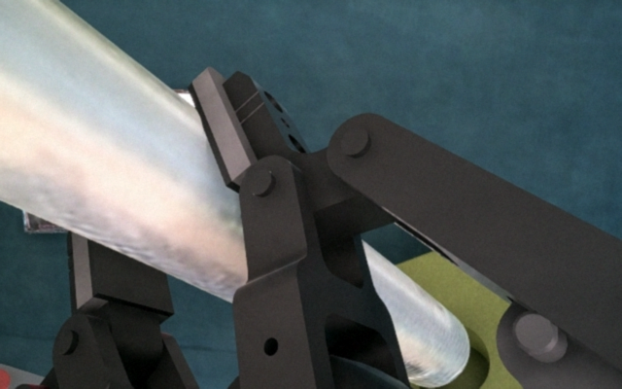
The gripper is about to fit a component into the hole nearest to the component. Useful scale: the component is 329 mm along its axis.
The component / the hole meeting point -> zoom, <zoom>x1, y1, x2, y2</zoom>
<zoom>360, 219, 530, 389</zoom>
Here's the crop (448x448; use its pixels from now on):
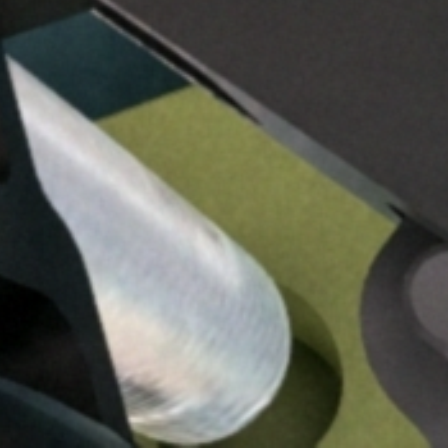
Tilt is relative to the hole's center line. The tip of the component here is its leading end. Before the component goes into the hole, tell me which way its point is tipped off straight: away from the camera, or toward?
Away
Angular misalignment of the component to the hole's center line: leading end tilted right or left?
Right
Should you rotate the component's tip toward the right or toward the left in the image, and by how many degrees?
Toward the left, 15°
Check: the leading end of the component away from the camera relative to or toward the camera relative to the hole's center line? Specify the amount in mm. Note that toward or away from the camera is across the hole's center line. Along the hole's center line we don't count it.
Away, 2.0 mm
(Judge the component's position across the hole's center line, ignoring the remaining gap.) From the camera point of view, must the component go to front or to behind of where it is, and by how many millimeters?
To front, 2.0 mm
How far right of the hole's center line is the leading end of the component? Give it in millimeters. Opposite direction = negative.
-3.9
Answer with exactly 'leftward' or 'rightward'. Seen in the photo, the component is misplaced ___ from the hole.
leftward
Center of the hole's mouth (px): (231, 371)
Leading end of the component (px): (194, 341)
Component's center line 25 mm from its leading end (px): (131, 303)
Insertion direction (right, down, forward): [0.34, 0.60, 0.73]
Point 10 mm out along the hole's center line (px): (222, 351)
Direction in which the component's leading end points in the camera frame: [0.57, 0.45, 0.69]
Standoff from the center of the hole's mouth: 13.5 mm
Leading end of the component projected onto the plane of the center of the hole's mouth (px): (206, 369)
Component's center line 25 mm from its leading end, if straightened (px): (167, 282)
